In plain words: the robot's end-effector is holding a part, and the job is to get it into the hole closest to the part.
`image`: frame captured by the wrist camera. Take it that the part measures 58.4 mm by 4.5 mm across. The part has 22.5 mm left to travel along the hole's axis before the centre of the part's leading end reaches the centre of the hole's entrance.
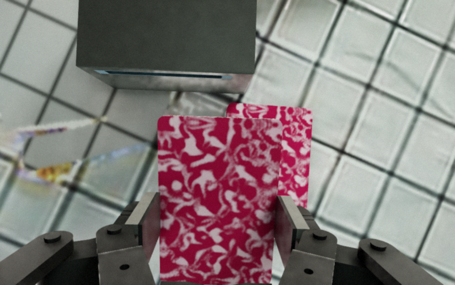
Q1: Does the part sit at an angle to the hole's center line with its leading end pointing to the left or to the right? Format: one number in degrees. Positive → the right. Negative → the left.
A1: -1
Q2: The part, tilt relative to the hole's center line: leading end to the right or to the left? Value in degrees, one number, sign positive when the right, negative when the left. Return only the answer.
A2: -1
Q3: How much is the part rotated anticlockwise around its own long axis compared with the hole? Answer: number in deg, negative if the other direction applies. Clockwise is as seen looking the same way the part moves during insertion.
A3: 0
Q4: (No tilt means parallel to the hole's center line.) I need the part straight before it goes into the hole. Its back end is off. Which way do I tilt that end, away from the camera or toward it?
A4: Toward the camera.
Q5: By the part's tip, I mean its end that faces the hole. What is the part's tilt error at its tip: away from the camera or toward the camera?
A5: The tip is off by 14° toward the camera.
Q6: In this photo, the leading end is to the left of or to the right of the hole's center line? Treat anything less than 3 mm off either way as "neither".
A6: Right
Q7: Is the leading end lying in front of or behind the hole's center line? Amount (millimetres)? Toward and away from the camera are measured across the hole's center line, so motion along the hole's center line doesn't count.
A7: 19.9 mm in front
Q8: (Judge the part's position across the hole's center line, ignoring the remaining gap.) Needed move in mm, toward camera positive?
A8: -19.9 mm
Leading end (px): [221, 116]
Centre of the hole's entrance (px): [164, 74]
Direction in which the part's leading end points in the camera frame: [0.04, -0.98, -0.22]
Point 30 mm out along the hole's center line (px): [162, 132]
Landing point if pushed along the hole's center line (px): [222, 68]
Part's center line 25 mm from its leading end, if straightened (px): [219, 170]
